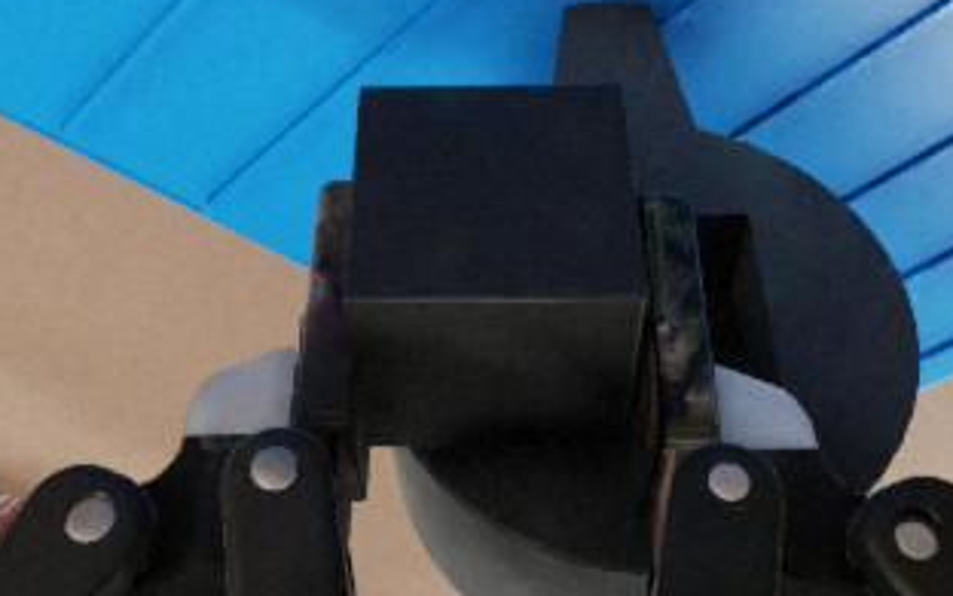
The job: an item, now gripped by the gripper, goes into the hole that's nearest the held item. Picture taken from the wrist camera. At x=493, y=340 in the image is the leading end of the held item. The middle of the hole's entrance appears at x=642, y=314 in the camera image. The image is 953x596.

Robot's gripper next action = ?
Move the item 22 mm right and 7 mm farther from the camera. Then push it straight in.

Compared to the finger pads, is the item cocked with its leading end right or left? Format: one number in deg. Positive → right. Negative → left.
0

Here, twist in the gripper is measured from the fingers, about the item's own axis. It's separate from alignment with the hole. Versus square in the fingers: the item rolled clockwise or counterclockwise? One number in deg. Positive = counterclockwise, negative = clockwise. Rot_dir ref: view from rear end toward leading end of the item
+1

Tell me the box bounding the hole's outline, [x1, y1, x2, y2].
[513, 213, 789, 428]

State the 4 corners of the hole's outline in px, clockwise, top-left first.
x=513, y=220, x=748, y=213, x=789, y=421, x=520, y=428

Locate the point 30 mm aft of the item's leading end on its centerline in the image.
x=492, y=209

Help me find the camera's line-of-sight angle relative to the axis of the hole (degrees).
35°

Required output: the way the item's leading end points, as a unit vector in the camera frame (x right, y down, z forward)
[0.01, 0.63, 0.78]

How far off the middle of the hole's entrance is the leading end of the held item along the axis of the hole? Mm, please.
2 mm

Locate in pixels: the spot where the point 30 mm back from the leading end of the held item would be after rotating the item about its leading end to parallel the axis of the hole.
x=486, y=210

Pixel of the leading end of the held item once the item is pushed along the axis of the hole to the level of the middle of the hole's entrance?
x=493, y=347
